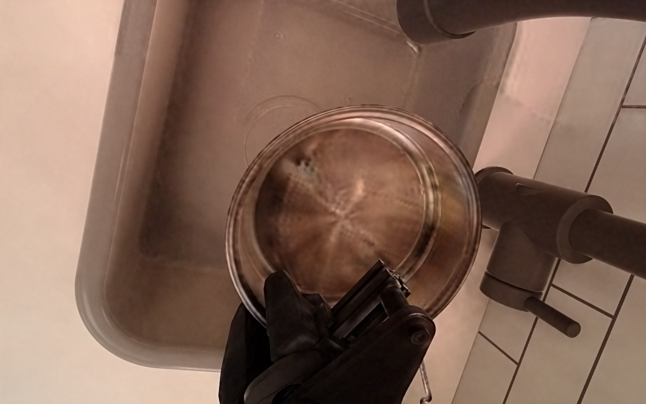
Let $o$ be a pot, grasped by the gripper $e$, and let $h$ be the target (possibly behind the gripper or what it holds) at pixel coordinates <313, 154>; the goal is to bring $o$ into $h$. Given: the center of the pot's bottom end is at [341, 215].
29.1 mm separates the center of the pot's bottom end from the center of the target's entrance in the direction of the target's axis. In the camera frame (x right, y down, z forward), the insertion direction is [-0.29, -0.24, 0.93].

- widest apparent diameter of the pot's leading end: 194 px
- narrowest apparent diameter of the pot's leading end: 178 px
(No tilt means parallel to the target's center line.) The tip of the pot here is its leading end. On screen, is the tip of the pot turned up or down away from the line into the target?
up
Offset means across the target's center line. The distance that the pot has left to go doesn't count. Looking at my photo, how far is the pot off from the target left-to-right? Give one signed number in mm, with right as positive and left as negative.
+4.6 mm
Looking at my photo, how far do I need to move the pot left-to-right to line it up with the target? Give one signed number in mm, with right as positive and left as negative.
-4.6 mm
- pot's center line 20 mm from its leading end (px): [353, 231]
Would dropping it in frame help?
No
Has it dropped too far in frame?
Yes
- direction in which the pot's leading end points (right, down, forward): [-0.20, -0.29, 0.94]
